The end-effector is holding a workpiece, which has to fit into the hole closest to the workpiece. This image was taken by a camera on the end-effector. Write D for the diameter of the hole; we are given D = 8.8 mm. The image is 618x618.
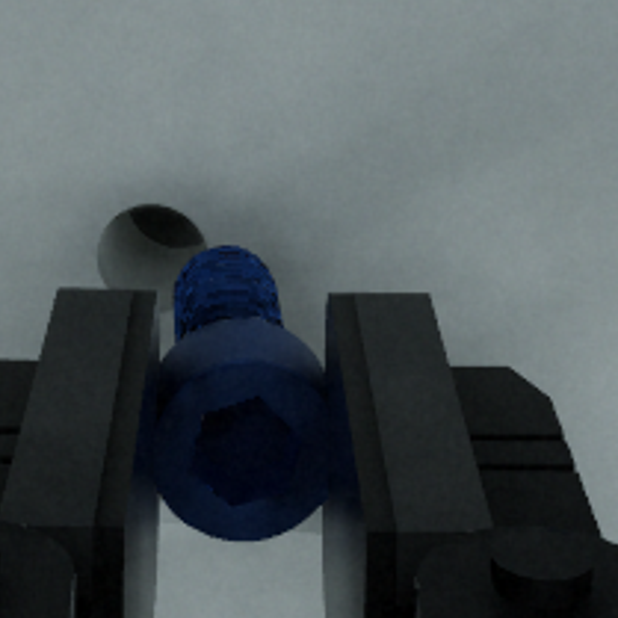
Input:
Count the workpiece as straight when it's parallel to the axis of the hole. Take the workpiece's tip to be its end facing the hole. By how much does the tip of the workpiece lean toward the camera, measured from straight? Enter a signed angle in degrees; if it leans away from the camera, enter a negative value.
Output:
-4°
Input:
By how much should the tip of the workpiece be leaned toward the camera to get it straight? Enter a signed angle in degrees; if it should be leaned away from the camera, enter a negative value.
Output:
4°
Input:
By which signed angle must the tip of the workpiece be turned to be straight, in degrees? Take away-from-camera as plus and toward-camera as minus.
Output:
-4°
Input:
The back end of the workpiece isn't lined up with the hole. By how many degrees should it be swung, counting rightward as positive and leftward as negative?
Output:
-9°
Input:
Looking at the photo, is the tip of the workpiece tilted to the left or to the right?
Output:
To the left.
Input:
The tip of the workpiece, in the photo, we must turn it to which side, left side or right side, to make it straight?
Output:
right
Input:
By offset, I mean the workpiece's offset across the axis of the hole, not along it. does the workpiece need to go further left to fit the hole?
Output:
yes
